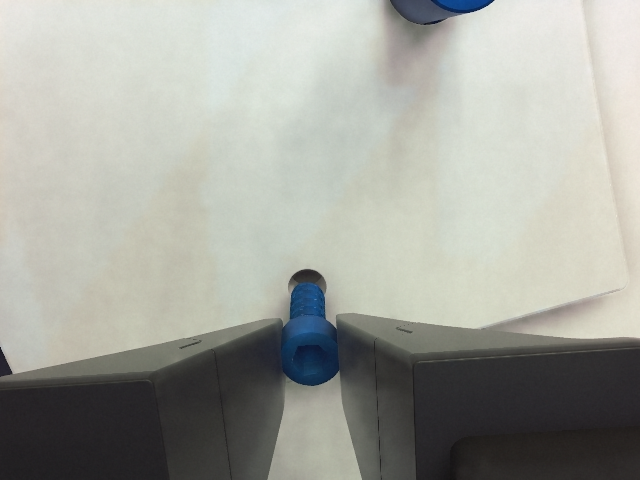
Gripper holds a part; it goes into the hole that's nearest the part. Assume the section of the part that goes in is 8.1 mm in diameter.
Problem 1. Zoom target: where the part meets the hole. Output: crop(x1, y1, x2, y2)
crop(230, 250, 350, 370)
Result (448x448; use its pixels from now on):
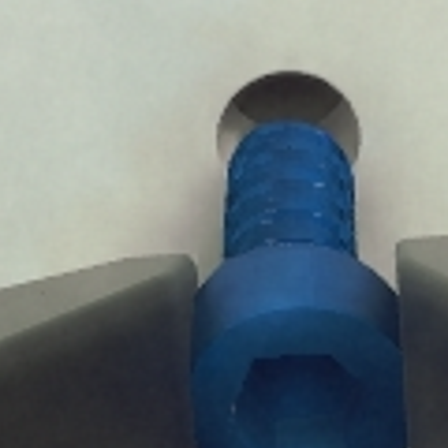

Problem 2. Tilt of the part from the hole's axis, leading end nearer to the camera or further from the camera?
nearer

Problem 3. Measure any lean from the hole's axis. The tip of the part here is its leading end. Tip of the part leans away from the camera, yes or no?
No

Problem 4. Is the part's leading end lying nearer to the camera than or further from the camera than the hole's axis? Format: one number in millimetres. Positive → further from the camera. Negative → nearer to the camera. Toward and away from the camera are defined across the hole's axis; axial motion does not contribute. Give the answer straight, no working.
1.6

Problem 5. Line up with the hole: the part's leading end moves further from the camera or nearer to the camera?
nearer

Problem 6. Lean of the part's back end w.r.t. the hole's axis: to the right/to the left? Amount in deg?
1 degree right

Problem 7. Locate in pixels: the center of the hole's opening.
[288, 140]

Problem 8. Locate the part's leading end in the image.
[290, 175]

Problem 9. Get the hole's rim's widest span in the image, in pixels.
140

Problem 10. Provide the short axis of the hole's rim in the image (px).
132

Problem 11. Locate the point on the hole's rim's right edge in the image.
[359, 138]

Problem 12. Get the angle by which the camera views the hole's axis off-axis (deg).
21

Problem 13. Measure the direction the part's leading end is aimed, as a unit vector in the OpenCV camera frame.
[-0.04, -0.37, 0.93]

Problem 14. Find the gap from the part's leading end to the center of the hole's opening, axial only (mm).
2.1

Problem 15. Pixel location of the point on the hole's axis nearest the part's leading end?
[288, 152]

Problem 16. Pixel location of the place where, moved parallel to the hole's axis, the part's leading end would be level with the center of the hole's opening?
[290, 163]
